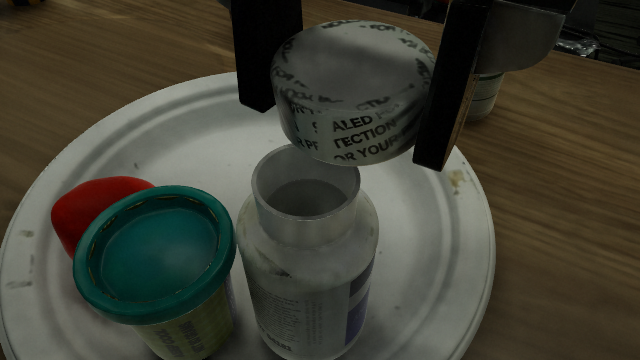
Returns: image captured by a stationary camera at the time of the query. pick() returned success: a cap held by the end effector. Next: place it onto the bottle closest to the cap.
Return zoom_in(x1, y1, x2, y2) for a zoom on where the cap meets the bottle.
zoom_in(210, 0, 560, 350)
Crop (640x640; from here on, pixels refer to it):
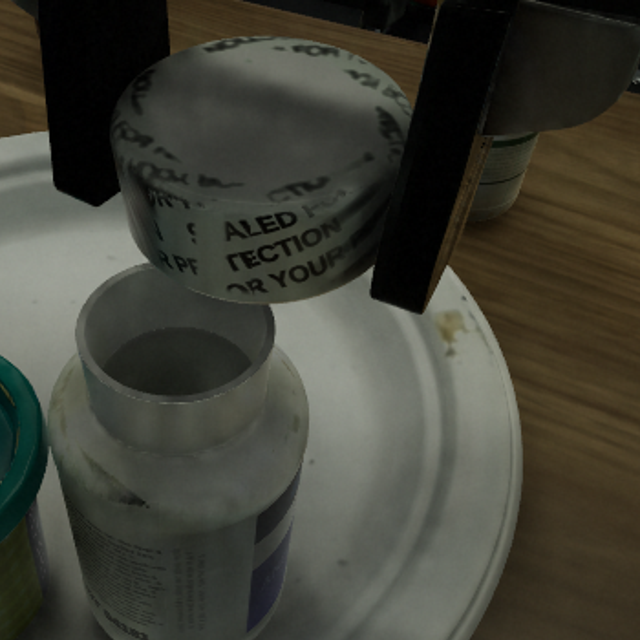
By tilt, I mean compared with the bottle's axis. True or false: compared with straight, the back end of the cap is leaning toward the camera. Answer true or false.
true
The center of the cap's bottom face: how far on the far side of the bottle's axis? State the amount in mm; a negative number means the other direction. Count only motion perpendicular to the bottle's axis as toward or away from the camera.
6.5
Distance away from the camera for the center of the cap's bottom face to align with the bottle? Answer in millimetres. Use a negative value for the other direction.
-6.5
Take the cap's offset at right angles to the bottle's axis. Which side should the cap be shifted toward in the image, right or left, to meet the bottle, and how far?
Left, 12.6 mm
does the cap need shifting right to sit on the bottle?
no
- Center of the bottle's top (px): (175, 324)
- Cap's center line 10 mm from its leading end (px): (262, 155)
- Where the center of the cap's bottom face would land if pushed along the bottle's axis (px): (255, 296)
